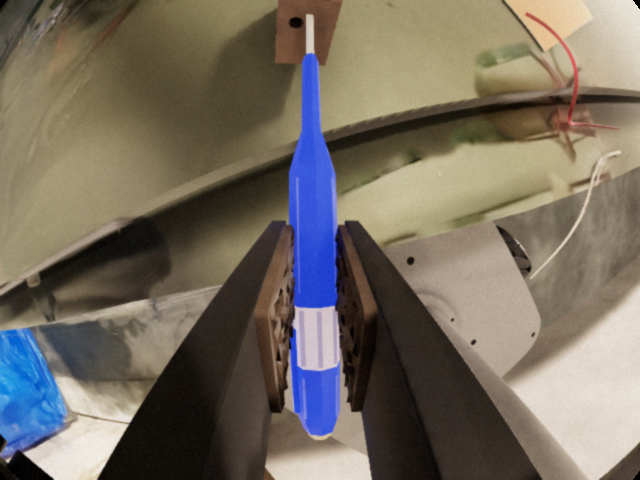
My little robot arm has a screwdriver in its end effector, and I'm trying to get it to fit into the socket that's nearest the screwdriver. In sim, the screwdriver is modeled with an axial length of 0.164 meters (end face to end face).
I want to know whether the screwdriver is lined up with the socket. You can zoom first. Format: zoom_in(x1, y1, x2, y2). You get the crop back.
zoom_in(260, 0, 360, 100)
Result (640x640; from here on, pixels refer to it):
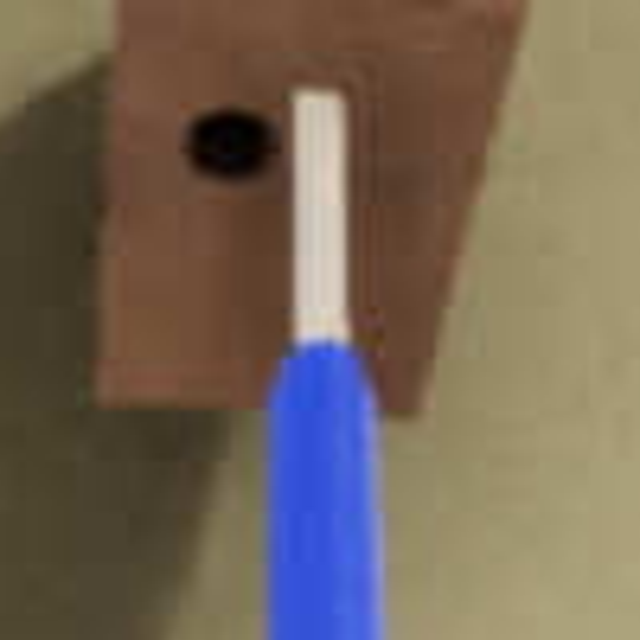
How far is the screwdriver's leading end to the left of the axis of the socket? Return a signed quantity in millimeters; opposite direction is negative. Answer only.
-6
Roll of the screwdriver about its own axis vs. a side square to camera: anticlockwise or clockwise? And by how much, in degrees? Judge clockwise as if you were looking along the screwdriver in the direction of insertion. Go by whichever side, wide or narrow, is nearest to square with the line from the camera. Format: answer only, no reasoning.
8° clockwise
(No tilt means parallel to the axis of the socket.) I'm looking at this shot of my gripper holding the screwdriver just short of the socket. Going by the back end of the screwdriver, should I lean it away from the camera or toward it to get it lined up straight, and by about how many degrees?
Toward the camera, 6°
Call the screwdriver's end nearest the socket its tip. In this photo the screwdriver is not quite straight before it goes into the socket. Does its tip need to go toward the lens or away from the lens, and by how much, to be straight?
Away from the lens, 6°
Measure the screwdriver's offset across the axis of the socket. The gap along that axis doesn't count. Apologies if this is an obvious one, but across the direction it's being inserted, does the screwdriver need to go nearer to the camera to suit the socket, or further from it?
further
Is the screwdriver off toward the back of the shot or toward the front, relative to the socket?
Toward the front
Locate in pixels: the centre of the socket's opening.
(230, 145)
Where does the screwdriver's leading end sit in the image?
(318, 92)
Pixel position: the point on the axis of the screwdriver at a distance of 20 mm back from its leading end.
(321, 283)
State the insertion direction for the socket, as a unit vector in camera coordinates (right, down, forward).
[-0.04, -0.99, 0.17]
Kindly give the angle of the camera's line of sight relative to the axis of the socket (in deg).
35
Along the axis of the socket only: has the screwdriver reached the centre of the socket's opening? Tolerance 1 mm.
Yes
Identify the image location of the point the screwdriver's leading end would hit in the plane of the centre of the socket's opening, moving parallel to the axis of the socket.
(318, 89)
